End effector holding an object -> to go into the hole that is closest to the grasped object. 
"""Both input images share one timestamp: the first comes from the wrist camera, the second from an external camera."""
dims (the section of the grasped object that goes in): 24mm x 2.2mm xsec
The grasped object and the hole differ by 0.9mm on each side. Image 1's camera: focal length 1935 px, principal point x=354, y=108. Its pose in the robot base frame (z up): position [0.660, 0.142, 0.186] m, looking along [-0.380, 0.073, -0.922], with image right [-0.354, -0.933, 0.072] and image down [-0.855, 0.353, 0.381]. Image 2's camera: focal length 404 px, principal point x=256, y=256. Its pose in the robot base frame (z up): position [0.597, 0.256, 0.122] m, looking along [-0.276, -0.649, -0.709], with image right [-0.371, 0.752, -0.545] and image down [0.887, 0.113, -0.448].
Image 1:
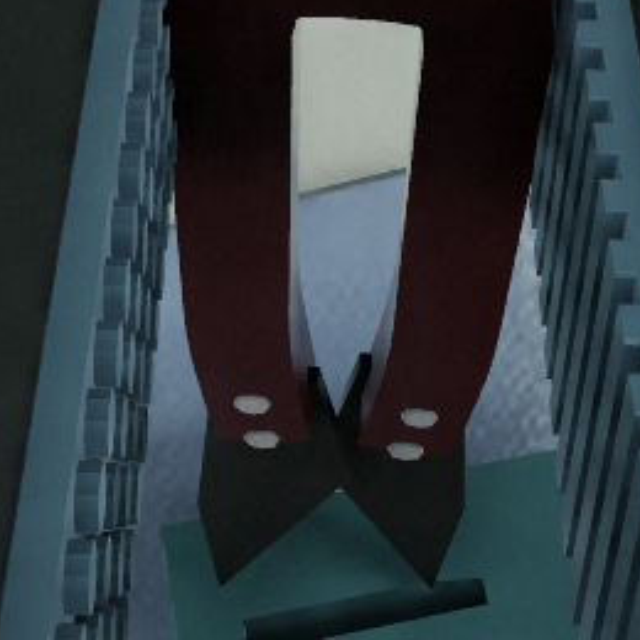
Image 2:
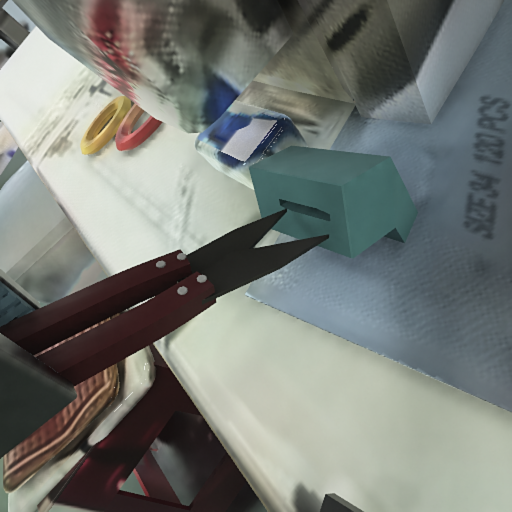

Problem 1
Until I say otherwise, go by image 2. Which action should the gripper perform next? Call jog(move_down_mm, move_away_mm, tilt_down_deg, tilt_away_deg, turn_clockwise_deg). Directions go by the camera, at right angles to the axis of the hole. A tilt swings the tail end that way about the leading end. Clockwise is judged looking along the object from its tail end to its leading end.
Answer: jog(-4.5, 1.2, 5, -1, -10)
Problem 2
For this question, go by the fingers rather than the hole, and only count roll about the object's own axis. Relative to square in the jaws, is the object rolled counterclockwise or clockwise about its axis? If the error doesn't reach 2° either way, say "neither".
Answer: neither
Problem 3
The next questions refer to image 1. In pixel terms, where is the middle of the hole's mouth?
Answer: x=365, y=612
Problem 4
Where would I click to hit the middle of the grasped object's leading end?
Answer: x=326, y=581
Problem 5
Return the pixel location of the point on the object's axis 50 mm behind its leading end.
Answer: x=339, y=366
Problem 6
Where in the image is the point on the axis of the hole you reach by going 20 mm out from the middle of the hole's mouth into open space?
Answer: x=358, y=532
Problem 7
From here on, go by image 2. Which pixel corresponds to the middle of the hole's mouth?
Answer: x=303, y=209
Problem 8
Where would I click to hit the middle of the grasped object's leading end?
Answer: x=306, y=222
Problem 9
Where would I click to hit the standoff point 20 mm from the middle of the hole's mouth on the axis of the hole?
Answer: x=260, y=235
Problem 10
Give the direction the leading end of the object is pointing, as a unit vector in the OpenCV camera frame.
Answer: [0.81, -0.41, 0.42]
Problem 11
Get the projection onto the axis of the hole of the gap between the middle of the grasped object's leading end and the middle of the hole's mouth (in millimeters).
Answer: 2.3 mm
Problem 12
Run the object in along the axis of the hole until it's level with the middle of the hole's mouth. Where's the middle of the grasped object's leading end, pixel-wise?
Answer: x=311, y=219
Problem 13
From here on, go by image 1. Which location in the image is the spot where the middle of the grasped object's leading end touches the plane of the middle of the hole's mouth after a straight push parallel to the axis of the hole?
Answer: x=327, y=590
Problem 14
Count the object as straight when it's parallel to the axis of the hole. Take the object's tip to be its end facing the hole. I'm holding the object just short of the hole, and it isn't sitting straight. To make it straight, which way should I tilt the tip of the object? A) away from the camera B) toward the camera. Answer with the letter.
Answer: B
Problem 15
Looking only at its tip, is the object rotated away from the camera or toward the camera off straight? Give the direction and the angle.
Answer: Away from the camera, 3°
